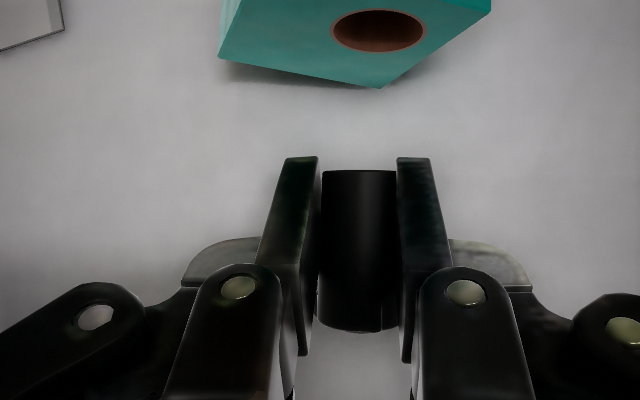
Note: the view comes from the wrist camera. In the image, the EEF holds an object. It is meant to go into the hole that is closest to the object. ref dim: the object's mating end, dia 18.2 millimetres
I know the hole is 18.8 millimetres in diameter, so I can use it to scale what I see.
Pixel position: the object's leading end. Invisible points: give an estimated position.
[361, 170]
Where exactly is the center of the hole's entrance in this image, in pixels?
[377, 32]
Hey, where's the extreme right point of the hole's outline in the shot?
[422, 33]
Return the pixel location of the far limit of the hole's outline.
[376, 52]
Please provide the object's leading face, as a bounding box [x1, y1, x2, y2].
[322, 169, 400, 171]
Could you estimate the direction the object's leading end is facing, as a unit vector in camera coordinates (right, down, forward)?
[0.00, -1.00, -0.03]
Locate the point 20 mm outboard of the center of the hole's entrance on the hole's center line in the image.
[374, 124]
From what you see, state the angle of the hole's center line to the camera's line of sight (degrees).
63°
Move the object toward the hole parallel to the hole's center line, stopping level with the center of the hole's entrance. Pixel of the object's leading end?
[366, 43]
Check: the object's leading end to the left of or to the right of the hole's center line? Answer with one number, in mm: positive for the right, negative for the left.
-2.4
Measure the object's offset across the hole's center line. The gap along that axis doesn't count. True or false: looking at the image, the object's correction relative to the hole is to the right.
True
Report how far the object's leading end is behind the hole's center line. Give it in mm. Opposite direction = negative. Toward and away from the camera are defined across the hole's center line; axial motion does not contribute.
+5.1
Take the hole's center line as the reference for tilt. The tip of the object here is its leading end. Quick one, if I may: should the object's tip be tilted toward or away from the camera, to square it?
Away
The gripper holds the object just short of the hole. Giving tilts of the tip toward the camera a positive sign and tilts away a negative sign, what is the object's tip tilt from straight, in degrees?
+10°
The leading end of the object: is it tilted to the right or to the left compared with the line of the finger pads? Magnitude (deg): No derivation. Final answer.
0°
